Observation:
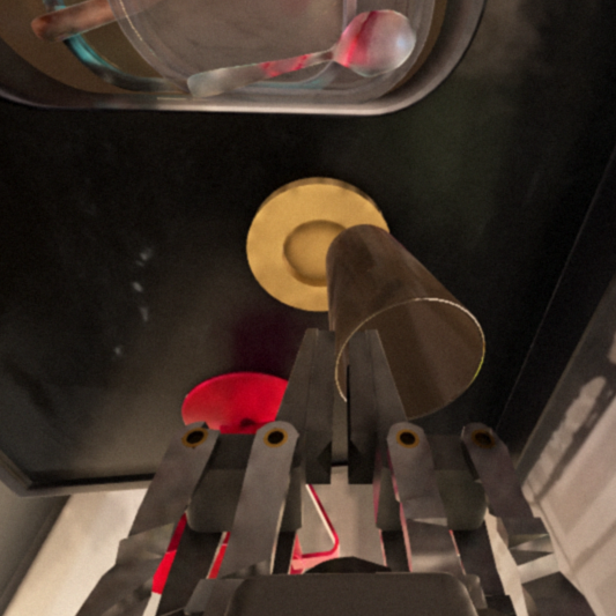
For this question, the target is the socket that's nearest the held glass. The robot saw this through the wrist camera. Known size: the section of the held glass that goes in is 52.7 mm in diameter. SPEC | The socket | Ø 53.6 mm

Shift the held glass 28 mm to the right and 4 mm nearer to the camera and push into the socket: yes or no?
No. That move goes the wrong way. Swing the held glass's tail end 5° to the left and 6° further from the camera, pivoting on its leading end. Move the held glass 28 mm to the left and 4 mm nearer to the camera. Then guide it straight in.
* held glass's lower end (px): (362, 258)
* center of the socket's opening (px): (320, 255)
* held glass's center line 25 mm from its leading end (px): (369, 274)
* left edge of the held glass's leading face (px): (326, 264)
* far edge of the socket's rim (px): (325, 286)
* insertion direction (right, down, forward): [-0.09, -0.55, 0.83]
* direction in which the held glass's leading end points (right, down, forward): [-0.17, -0.45, 0.88]
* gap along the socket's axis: 5 mm
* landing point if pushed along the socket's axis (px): (361, 255)
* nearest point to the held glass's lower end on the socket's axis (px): (320, 258)
